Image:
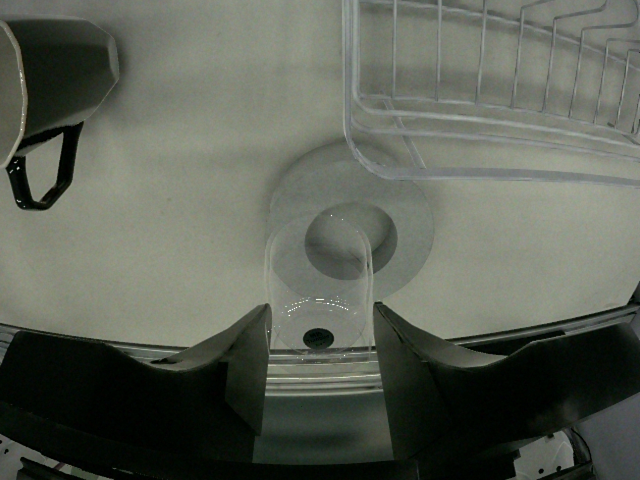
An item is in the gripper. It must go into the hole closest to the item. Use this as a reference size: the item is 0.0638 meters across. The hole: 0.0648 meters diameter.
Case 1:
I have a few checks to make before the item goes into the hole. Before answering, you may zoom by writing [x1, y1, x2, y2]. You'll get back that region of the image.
[180, 110, 450, 380]
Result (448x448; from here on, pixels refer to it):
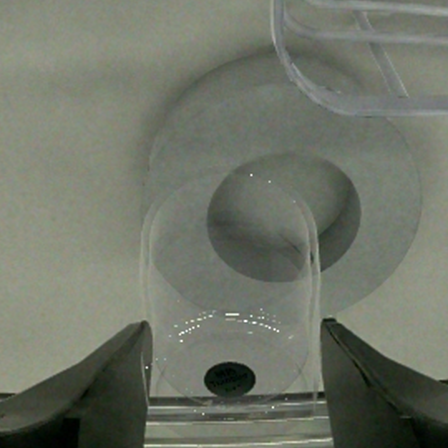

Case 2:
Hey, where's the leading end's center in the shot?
(229, 246)

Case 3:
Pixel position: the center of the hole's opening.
(284, 222)

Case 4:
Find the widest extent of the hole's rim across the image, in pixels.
155

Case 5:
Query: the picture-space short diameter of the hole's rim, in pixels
129

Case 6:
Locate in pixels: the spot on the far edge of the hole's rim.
(289, 281)

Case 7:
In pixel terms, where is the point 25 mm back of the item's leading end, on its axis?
(229, 287)

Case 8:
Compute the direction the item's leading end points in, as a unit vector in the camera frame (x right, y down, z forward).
[-0.01, -0.48, 0.88]

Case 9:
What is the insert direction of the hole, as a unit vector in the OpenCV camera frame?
[-0.03, -0.54, 0.84]

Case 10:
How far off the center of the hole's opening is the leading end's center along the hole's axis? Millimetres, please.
28.1 mm

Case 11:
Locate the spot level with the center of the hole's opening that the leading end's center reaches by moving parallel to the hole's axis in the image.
(227, 205)

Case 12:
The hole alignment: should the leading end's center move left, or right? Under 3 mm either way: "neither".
Right

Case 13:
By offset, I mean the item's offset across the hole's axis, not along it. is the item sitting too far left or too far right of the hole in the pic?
too far left

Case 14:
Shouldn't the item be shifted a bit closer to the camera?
No

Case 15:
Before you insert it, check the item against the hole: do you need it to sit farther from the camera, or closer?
Farther

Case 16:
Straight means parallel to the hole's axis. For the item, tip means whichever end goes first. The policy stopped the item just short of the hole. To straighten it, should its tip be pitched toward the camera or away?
Its tip should be pitched toward the camera.

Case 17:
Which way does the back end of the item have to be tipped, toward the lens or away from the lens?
Away from the lens
